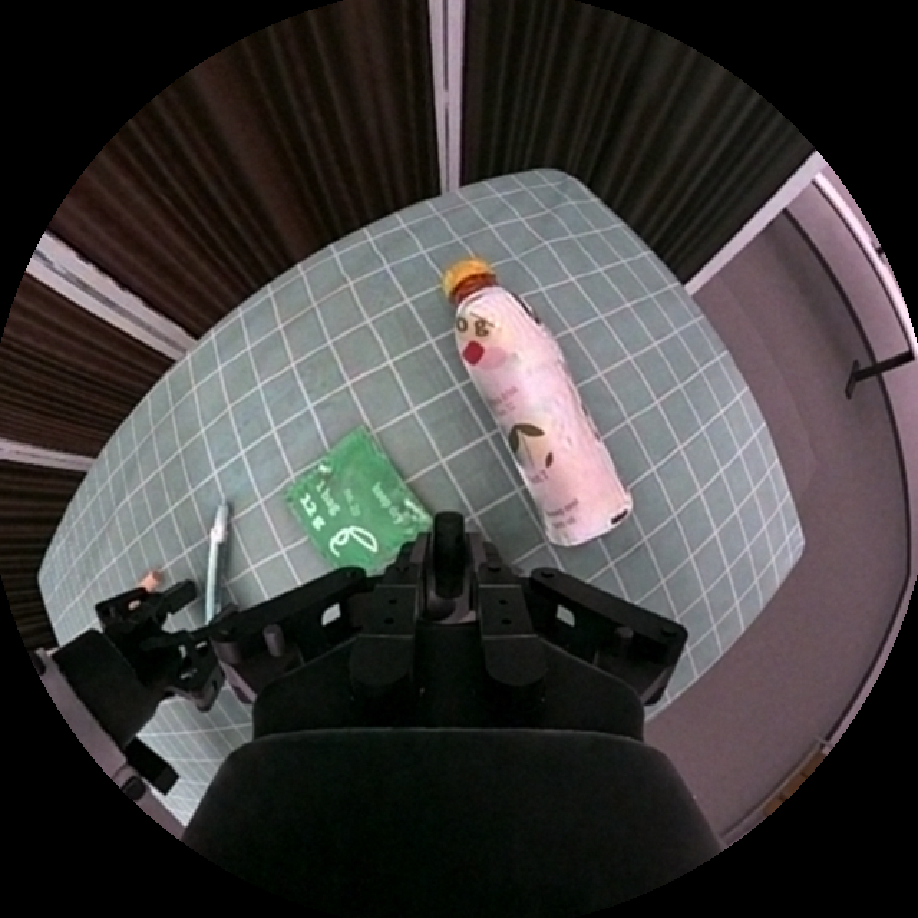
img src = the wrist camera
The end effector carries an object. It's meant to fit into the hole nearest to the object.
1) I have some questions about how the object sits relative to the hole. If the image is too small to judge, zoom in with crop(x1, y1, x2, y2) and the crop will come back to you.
crop(380, 510, 530, 660)
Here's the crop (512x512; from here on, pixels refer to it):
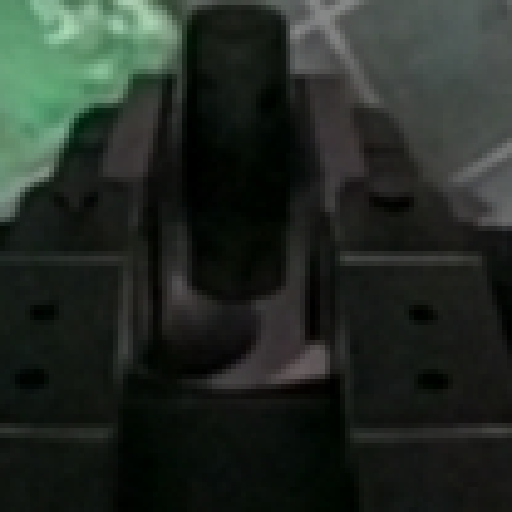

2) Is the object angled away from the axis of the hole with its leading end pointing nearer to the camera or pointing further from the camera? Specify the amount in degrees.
9° nearer

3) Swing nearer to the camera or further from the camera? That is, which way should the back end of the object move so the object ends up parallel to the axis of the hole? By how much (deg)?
9° nearer

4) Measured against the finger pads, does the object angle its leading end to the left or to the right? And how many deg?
0°

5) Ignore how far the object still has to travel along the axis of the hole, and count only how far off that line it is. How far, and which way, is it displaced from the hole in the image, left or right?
7.8 mm right

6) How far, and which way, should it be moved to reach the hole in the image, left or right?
7.8 mm left

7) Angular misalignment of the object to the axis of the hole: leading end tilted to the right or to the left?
left

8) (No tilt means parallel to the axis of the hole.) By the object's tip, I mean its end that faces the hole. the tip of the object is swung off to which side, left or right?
left
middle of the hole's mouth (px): (189,325)
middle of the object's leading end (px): (236,269)
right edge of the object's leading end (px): (291,266)
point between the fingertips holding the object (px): (235,156)
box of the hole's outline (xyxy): [119, 274, 260, 380]
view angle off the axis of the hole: 39°
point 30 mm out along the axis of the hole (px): (176,191)
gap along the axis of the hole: 0.0136 m
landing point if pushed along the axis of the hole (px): (240,325)
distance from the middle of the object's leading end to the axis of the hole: 0.0078 m
